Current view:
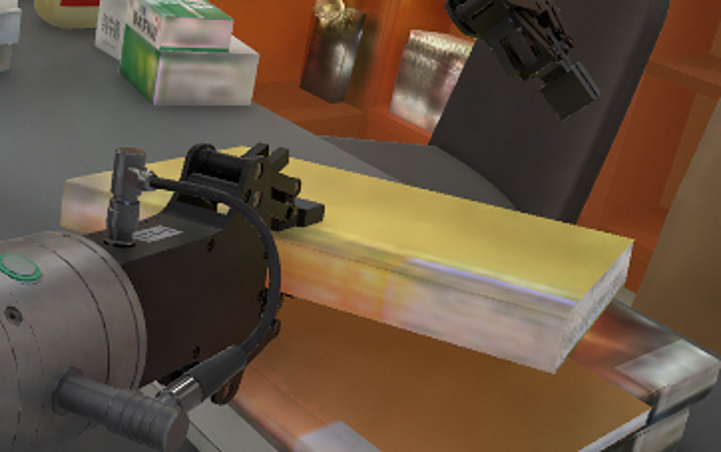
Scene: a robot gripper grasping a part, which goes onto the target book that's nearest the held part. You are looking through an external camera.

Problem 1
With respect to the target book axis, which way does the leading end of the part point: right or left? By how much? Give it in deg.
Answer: 3.5° right
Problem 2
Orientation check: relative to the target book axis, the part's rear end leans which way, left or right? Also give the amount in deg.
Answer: 3.5° left
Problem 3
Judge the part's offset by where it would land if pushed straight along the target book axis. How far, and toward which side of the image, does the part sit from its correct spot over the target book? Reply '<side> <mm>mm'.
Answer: left 3.5mm
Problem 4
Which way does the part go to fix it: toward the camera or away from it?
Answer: Toward the camera, 14.0 mm.
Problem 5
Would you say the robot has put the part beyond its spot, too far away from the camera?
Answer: Yes
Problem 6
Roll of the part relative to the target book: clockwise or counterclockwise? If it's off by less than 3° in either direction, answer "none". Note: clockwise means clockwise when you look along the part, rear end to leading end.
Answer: Counterclockwise
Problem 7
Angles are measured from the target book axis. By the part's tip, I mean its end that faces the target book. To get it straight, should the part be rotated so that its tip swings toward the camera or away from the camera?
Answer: Away from the camera
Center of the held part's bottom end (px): (357, 256)
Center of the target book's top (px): (350, 326)
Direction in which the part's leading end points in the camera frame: [-0.15, 0.98, 0.16]
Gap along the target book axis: 26.8 mm
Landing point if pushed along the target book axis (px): (345, 309)
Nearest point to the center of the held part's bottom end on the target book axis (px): (362, 271)
